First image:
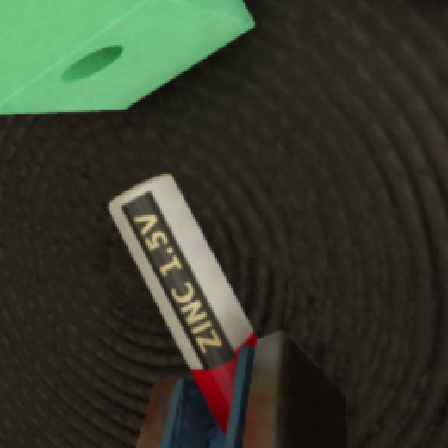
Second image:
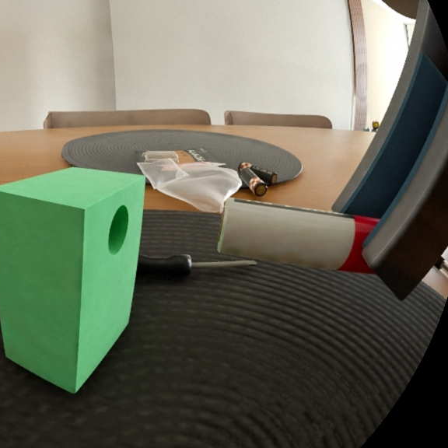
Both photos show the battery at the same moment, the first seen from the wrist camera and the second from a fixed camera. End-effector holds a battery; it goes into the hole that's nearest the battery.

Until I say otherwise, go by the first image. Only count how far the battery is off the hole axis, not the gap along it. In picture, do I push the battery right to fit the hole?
Yes
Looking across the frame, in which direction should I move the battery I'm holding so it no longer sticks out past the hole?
To the right.
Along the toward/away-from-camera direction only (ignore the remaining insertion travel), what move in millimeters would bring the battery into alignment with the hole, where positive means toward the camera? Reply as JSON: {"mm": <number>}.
{"mm": -6.2}
